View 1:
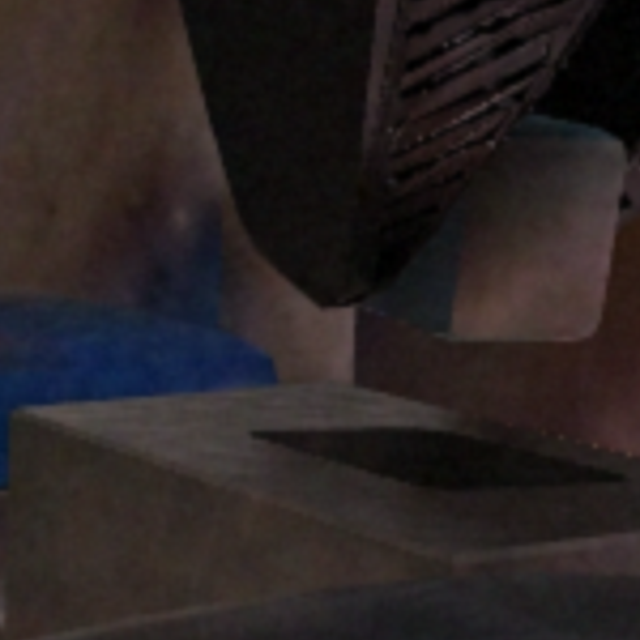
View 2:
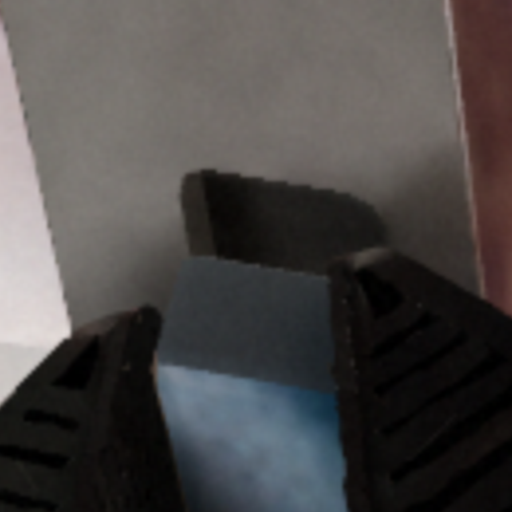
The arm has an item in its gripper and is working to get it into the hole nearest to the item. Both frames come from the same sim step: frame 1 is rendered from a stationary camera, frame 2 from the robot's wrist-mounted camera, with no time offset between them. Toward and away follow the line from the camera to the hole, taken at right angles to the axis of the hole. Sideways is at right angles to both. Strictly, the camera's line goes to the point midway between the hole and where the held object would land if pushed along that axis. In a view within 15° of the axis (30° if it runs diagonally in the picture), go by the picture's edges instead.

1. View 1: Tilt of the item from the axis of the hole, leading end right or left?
left
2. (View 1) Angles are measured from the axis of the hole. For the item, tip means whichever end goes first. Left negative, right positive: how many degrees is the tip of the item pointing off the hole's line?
-5.1°
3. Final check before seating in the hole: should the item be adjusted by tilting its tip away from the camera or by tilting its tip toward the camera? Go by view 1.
It should be adjusted by tilting its tip 4.4° toward the camera.
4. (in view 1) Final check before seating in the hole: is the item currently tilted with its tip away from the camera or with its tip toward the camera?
It is tilted with its tip 4.4° away from the camera.
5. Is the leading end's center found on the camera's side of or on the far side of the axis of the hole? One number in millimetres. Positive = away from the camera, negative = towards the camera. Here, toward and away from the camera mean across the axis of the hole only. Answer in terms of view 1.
0.0
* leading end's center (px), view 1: (435, 315)
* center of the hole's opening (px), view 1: (429, 454)
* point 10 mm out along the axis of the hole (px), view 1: (435, 326)
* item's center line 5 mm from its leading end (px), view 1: (444, 251)
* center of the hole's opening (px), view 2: (302, 307)
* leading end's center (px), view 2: (288, 364)
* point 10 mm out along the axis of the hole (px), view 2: (289, 359)
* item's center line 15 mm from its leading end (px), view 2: (273, 487)
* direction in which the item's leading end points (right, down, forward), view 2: [0.08, -0.41, 0.91]
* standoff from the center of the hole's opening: 10.9 mm
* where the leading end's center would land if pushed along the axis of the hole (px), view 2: (302, 307)
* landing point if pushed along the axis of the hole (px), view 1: (429, 454)
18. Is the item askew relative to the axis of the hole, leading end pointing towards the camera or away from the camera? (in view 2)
towards
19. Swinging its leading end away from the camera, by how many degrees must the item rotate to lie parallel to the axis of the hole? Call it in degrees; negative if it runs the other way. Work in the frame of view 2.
5.9
